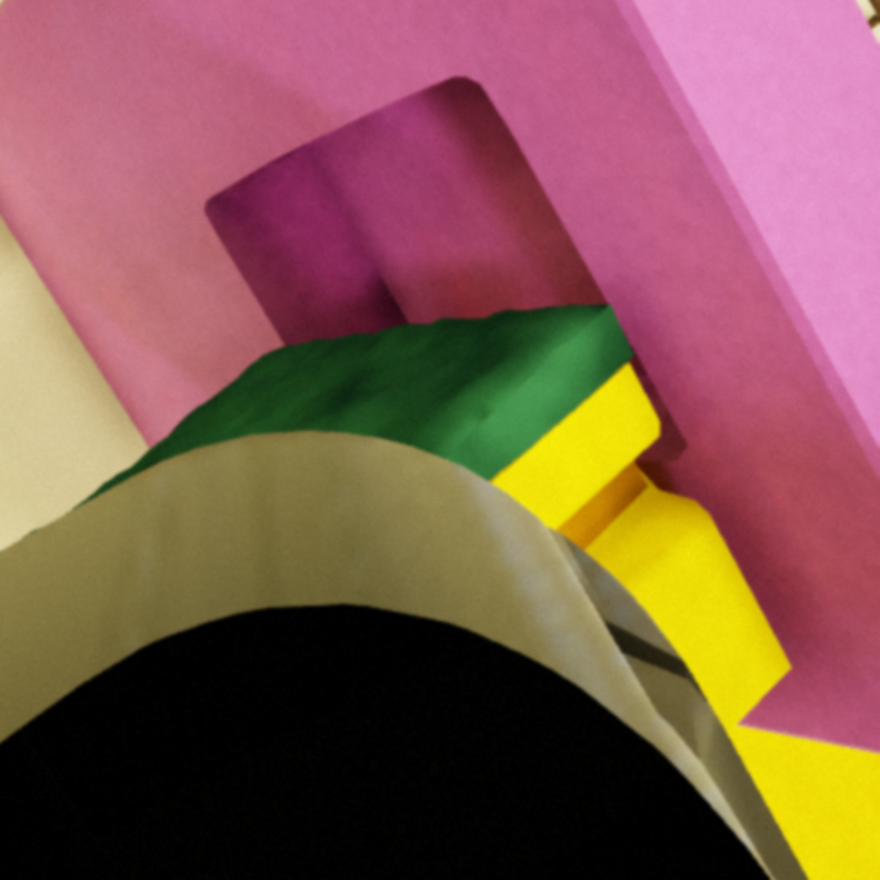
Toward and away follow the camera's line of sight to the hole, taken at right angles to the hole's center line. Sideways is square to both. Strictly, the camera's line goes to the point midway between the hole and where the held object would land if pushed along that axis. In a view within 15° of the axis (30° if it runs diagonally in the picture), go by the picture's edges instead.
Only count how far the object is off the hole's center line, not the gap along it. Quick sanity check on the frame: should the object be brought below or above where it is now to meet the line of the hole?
Above
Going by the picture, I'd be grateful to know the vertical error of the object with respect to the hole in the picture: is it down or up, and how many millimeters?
Down, 21 mm
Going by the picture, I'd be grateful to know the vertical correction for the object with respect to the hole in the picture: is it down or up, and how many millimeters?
Up, 21 mm
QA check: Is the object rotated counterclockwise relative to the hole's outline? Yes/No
No
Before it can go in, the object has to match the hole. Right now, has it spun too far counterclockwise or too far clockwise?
clockwise
